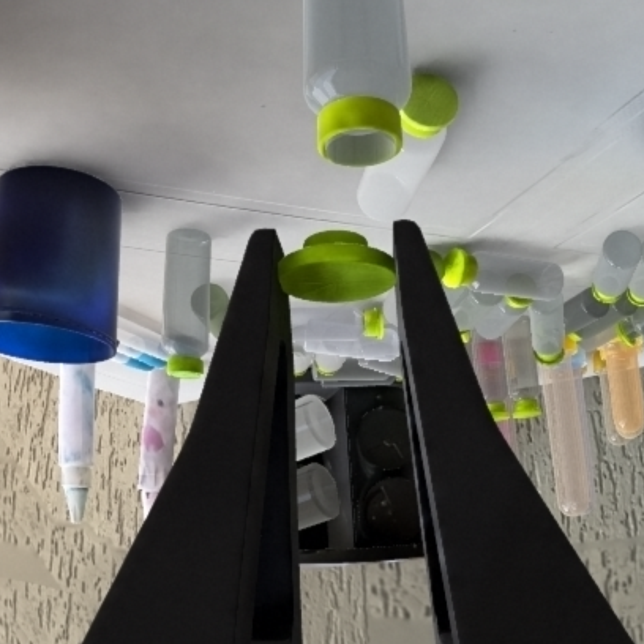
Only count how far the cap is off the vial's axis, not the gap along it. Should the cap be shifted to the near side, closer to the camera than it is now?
No
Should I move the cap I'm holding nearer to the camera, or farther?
I should move it farther.
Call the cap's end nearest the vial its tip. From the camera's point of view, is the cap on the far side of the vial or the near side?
The near side
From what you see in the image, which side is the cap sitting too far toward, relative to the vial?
The left
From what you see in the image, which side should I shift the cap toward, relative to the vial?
The right
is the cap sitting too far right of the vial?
no
